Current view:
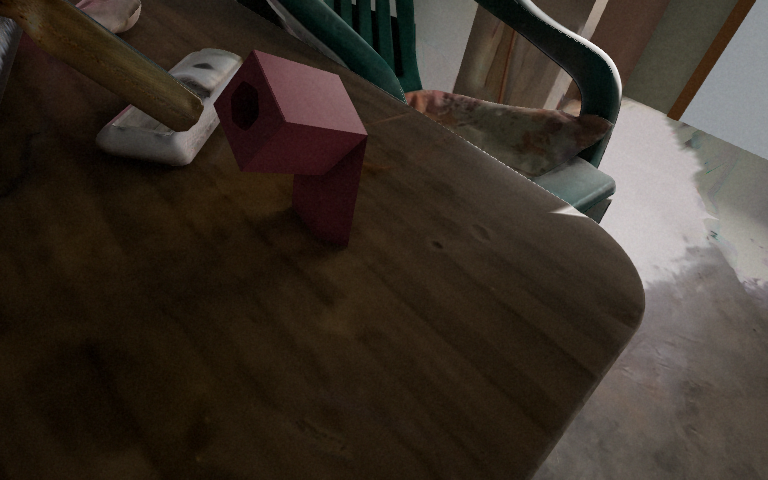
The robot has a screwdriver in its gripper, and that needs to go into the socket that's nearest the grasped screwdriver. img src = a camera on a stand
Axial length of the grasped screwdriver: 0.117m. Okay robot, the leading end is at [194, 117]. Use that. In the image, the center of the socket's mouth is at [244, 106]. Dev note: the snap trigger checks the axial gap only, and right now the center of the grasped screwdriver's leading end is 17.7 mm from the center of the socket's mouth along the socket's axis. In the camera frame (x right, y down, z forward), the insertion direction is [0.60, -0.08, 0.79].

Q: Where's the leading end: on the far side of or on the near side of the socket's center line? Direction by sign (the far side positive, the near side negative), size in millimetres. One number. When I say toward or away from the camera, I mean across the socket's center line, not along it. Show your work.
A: Leading end at [194, 117], socket at [244, 106]
Gap along the axis ≈ 17.7 mm
Pushed straight in, it lands at [245, 125]
Its miss has a component of 2.9 px to the near side
Scale that way ≈ 1.88 px/mm
Offset = 2.9 / 1.88 = 1.5 mm
=> -1.5
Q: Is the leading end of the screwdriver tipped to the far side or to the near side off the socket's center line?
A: near side
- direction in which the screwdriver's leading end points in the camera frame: [0.57, 0.39, 0.72]
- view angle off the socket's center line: 55°
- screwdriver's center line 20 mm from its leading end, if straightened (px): [122, 107]
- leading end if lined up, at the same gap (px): [193, 96]
